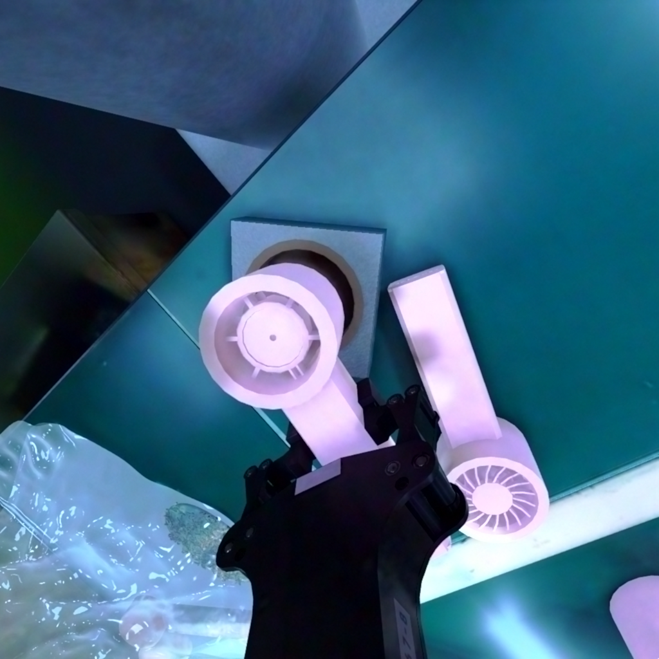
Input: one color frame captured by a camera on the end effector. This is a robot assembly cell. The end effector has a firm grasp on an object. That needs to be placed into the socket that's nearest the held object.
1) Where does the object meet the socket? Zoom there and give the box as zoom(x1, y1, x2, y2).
zoom(200, 220, 400, 420)
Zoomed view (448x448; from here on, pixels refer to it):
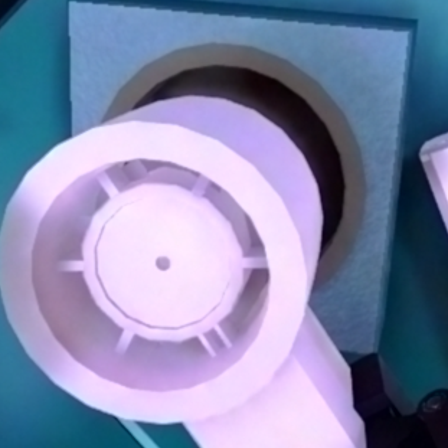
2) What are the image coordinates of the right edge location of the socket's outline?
(345, 193)
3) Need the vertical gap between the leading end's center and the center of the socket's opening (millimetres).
26.2 mm
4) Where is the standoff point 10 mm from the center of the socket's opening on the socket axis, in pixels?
(215, 196)
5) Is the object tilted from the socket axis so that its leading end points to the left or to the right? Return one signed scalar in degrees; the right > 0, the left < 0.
-5.2
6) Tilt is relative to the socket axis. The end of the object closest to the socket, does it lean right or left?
It leans left.
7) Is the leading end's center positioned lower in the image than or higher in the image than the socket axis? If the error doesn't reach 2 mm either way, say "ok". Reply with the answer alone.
ok
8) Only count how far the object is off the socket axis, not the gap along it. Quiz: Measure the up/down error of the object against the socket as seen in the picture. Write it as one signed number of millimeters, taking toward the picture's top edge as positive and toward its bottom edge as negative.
-1.1 mm
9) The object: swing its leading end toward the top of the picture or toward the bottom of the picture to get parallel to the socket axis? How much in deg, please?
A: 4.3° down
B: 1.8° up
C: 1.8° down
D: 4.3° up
D
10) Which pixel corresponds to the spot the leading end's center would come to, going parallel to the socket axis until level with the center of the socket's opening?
(228, 190)
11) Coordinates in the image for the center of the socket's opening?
(225, 186)
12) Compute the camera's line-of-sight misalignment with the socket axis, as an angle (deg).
22.3°
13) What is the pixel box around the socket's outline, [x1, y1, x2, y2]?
[112, 64, 345, 297]
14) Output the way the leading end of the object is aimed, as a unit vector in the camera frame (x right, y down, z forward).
[0.11, -0.27, 0.96]
